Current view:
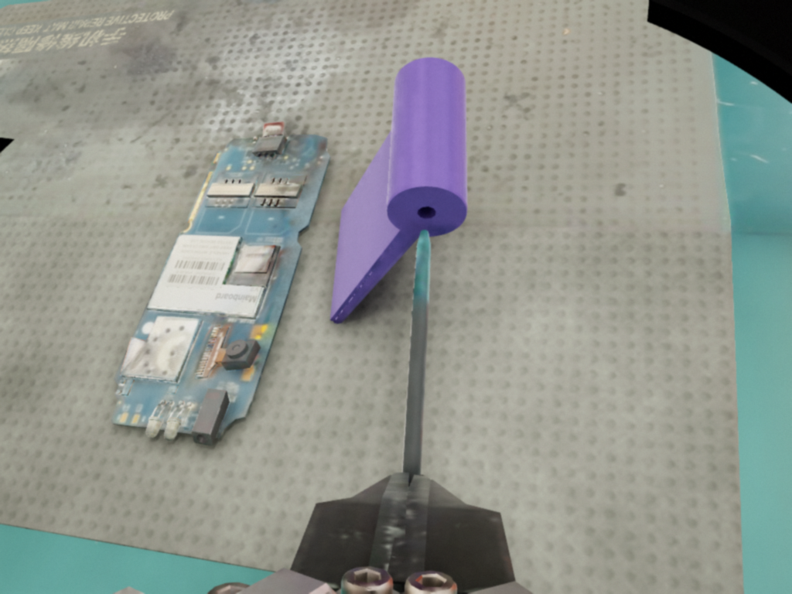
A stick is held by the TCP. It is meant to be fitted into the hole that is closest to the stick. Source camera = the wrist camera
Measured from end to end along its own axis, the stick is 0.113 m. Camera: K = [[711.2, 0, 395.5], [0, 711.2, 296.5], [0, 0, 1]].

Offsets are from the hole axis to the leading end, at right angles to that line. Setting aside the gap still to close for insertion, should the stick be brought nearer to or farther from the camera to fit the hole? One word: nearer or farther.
nearer
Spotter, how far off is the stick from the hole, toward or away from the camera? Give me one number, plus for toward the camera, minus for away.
-4.8 mm
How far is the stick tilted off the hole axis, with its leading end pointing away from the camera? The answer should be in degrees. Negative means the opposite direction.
-0.7
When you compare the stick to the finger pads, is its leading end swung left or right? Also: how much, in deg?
0.8 degrees right
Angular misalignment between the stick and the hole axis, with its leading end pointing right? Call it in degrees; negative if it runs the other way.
1.3
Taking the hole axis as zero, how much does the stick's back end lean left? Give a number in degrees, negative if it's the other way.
1.3
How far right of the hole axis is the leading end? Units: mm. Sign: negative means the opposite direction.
-0.4
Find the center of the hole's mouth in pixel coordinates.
x=426, y=212
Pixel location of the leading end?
x=424, y=232
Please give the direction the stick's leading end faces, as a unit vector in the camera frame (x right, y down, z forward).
[0.06, -0.85, 0.52]
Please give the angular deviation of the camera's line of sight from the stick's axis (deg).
53.6
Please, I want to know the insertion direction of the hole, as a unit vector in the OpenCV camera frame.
[0.04, -0.85, 0.53]
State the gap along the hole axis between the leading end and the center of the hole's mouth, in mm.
2.2
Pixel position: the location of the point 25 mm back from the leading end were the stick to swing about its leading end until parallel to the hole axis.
x=422, y=321
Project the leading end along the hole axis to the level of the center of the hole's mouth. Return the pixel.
x=424, y=225
